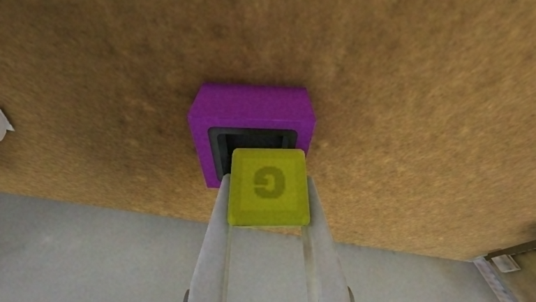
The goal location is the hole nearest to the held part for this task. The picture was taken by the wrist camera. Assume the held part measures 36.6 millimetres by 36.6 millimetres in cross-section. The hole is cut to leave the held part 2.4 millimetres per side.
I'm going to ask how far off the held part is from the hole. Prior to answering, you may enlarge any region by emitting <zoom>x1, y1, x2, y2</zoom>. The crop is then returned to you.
<zoom>170, 30, 360, 220</zoom>
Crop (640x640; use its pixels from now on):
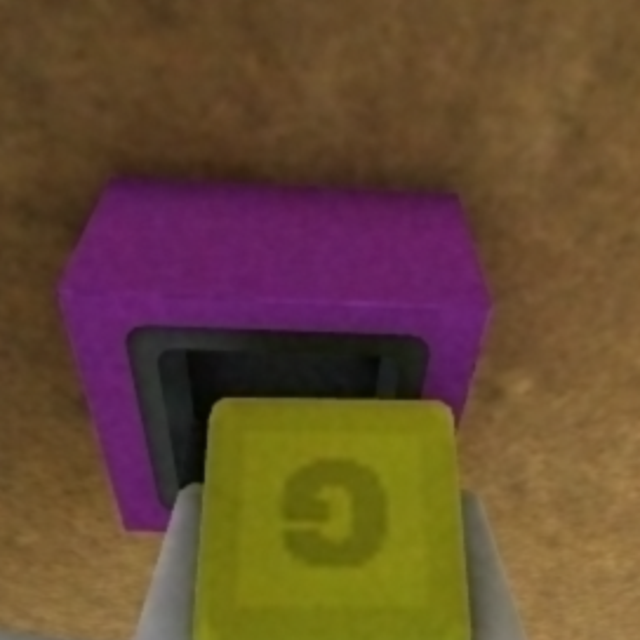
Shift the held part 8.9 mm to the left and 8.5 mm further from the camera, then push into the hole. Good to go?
No. Tilt the held part's tail end 21.9° nearer to the camera, pivoting on its leading end. Then make that move, and push it straight in.
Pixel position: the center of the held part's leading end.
x=328, y=436
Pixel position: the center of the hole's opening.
x=279, y=435
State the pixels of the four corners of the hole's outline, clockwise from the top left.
x=154, y=347, x=401, y=356, x=376, y=504, x=180, y=499
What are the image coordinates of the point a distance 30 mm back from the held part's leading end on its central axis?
x=328, y=617
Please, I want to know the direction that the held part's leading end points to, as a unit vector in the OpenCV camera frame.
[0.00, -0.92, 0.39]
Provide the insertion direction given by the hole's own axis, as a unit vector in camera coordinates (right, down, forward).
[-0.01, -0.71, 0.71]
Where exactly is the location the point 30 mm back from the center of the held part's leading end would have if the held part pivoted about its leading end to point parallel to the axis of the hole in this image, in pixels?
x=330, y=593
